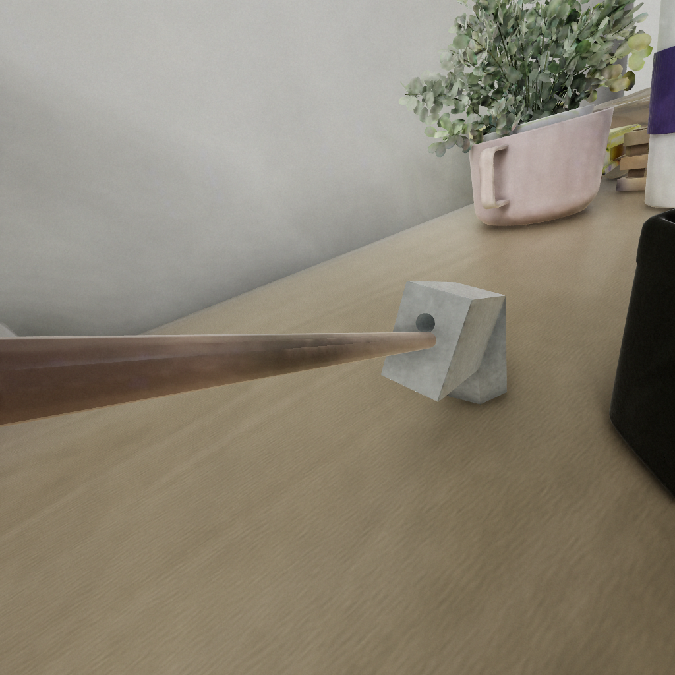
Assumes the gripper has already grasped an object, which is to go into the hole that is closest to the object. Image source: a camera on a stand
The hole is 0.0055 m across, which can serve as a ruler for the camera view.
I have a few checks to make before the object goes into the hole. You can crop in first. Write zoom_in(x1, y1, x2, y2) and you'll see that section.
zoom_in(390, 290, 510, 410)
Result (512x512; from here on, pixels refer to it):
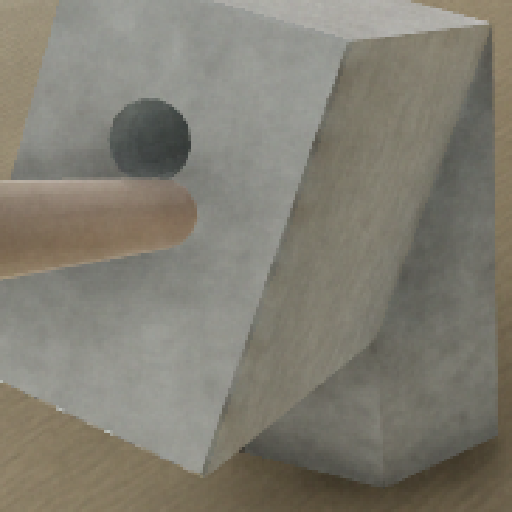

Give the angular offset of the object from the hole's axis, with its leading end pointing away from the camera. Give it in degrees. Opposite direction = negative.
4

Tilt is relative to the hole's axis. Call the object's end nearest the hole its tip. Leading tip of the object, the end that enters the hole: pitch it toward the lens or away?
Toward the lens

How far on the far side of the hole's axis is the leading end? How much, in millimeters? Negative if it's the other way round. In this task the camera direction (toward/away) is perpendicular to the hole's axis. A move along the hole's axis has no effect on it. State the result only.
-3

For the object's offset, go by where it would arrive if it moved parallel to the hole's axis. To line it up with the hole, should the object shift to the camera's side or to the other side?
the other side

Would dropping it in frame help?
No

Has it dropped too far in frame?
Yes

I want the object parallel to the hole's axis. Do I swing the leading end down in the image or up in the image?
Up

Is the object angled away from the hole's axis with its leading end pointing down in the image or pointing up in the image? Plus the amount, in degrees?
Down, 5°
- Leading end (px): (167, 213)
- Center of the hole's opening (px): (149, 141)
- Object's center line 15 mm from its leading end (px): (64, 223)
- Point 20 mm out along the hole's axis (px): (4, 175)
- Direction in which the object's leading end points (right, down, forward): [0.56, -0.03, 0.83]

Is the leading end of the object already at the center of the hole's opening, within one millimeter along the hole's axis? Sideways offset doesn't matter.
No
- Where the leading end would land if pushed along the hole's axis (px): (217, 195)
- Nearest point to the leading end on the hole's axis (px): (95, 154)
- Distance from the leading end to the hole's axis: 5 mm
